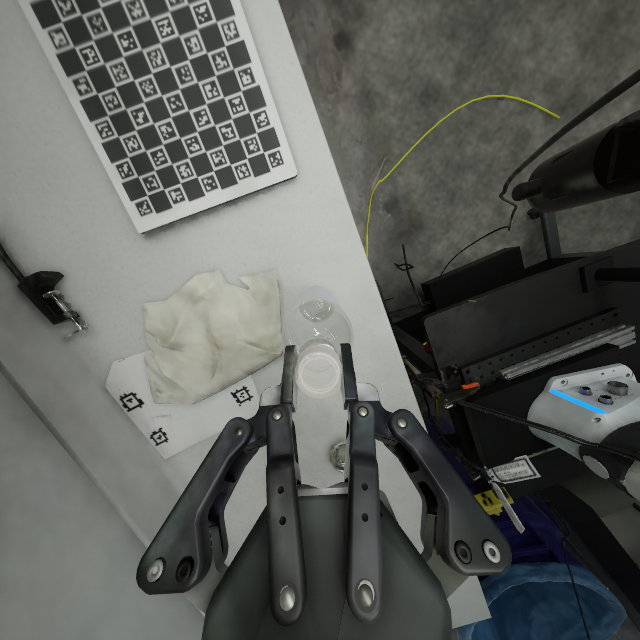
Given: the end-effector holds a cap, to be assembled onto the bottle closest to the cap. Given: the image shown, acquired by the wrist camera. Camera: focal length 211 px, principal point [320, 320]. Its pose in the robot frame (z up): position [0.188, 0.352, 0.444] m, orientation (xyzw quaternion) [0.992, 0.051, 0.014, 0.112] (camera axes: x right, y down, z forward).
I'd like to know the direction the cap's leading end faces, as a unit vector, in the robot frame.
[0.02, -0.14, -0.99]
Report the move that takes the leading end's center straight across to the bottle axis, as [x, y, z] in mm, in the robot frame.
[-0.4, 0.2, 0.0]
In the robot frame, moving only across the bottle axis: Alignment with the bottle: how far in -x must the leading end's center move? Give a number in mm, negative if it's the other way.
0
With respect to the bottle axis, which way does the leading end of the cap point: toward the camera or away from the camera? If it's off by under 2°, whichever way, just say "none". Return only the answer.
away
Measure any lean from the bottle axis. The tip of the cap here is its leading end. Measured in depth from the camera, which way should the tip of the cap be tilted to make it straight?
Toward the camera
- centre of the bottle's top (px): [318, 358]
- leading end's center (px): [318, 366]
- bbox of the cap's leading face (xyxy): [296, 344, 340, 387]
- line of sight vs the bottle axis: 23°
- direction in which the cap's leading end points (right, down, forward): [-0.02, -0.08, 1.00]
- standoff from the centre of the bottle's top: 13 mm
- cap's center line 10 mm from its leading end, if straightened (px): [318, 373]
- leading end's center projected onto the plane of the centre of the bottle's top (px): [318, 359]
